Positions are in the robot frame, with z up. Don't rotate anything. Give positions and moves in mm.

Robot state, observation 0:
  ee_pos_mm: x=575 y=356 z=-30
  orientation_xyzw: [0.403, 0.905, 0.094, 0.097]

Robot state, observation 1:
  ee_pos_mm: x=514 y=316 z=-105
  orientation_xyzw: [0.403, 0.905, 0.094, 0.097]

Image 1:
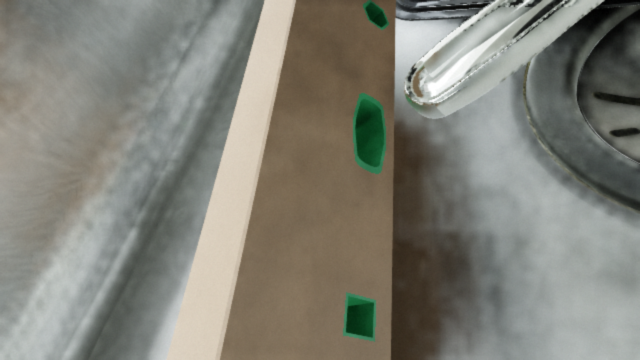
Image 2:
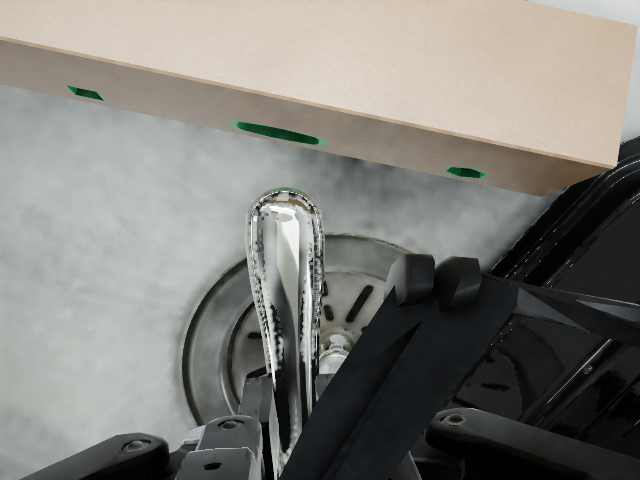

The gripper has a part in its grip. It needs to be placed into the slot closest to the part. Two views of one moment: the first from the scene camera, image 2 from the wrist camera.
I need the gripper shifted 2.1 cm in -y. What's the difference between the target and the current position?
x=0 y=-21 z=0
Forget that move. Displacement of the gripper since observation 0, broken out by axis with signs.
x=-61 y=-40 z=-75
